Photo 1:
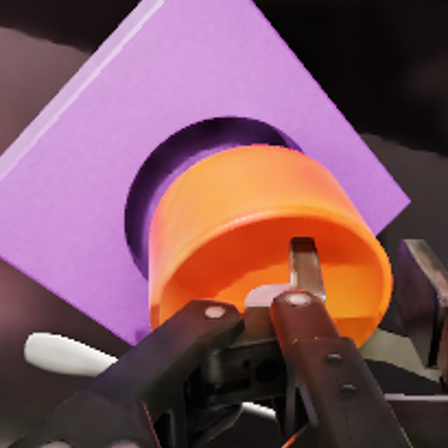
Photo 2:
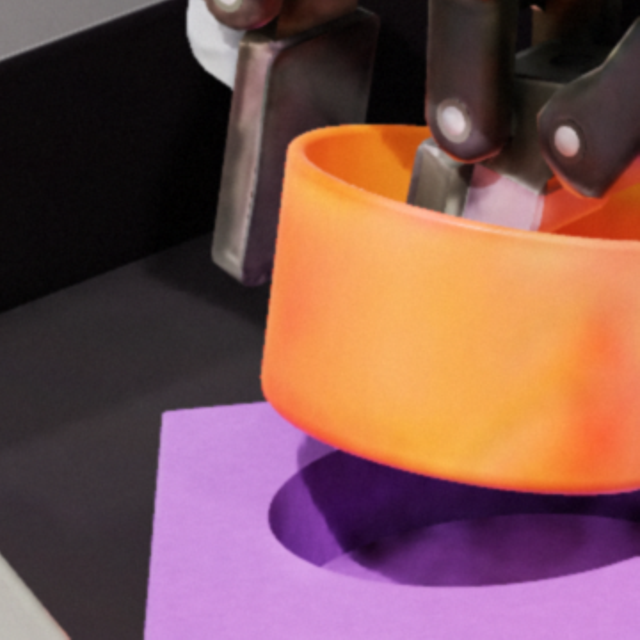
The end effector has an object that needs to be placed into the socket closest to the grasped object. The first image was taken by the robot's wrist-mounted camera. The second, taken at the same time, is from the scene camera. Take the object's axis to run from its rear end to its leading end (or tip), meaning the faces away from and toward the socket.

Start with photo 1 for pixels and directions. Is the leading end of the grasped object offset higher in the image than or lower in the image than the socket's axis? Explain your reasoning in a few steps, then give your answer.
Leading end at [249, 231], socket at [227, 219]
Gap along the axis ≈ 7.6 mm
Pushed straight in, it lands at [241, 222]
Its miss has a component of 4.9 px toward the bottom of the picture
Scale that way ≈ 3.16 px/mm
Offset = 4.9 / 3.16 = 1.6 mm
Answer: Lower

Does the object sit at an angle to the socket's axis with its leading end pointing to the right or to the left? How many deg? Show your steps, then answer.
Leading end at [249, 231]
20 mm back along its center line: [263, 276]
If it were straight, that would be at [273, 258]
The difference has a component of 9.1 px to the left
At about 3.67 px/mm, that's 9.1 / 3.67 = 2.5 mm
Its rear end leans asin(2.5 / 20) = 7° that way, so its leading end points to the right
Answer: Right, 7°

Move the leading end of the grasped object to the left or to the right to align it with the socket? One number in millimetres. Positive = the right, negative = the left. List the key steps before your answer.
Leading end at [249, 231], socket at [227, 219]
Gap along the axis ≈ 7.6 mm
Pushed straight in, it lands at [241, 222]
Its miss has a component of 14.7 px to the right
Scale that way ≈ 3.25 px/mm
Offset = 14.7 / 3.25 = 4.5 mm
Answer: -4.5

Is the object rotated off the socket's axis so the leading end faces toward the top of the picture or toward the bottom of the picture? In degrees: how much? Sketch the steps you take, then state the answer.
Leading end at [249, 231]
20 mm back along its center line: [263, 276]
If it were straight, that would be at [273, 258]
The difference has a component of 17.2 px toward the bottom of the picture
At about 3.48 px/mm, that's 17.2 / 3.48 = 4.9 mm
Its rear end leans asin(4.9 / 20) = 14° that way, so its leading end points toward the top of the picture
Answer: Up, 14°

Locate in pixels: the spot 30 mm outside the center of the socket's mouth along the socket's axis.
[259, 259]

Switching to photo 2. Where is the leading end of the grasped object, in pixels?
[471, 431]

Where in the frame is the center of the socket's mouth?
[494, 495]

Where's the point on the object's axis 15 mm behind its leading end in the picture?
[490, 322]

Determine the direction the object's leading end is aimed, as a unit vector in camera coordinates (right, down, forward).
[-0.15, 0.96, 0.23]

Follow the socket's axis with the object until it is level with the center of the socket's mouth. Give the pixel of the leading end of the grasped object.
[476, 484]

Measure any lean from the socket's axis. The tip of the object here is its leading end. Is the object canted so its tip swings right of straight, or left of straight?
Left

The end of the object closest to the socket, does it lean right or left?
It leans left.
